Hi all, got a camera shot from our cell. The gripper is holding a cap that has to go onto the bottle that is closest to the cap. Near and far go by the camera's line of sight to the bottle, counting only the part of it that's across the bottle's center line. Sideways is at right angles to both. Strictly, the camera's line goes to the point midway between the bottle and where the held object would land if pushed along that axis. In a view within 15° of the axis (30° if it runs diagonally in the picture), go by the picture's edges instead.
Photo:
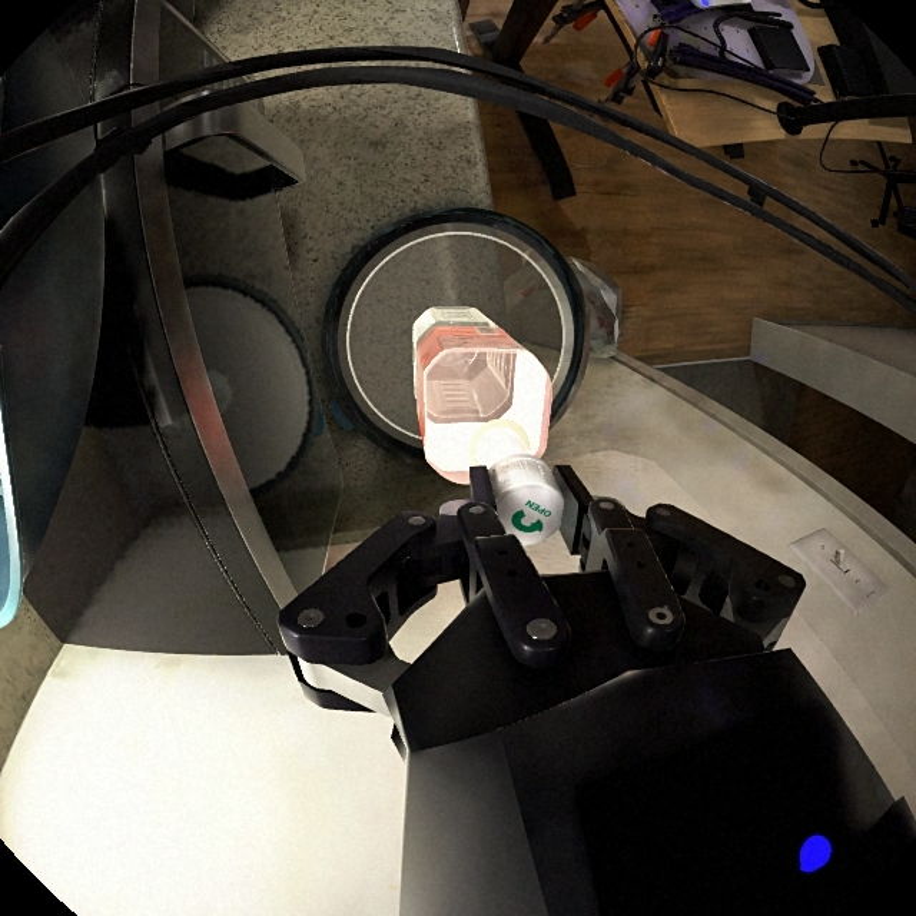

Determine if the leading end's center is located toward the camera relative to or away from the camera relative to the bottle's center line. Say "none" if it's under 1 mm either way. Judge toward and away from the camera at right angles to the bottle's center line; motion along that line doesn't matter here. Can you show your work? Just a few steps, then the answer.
Leading end at x=517, y=485, bottle at x=509, y=468
Gap along the axis ≈ 20.2 mm
Pushed straight on, it lands at x=507, y=463
Its miss has a component of 5.6 px toward the camera
Scale that way ≈ 1.81 px/mm
Offset = 5.6 / 1.81 = 3.1 mm
Answer: toward
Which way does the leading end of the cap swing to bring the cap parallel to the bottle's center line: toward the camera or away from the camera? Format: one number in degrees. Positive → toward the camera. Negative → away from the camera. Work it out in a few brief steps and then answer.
If it were straight, the cap would be seen about 34° from end-on
It's seen about 32° from end-on
Its back end leans 34 - 32 = 2° toward the camera, so its leading end points away from the camera
Answer: +2
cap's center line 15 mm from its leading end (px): x=522, y=504
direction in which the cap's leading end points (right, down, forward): [-0.03, -0.45, 0.89]
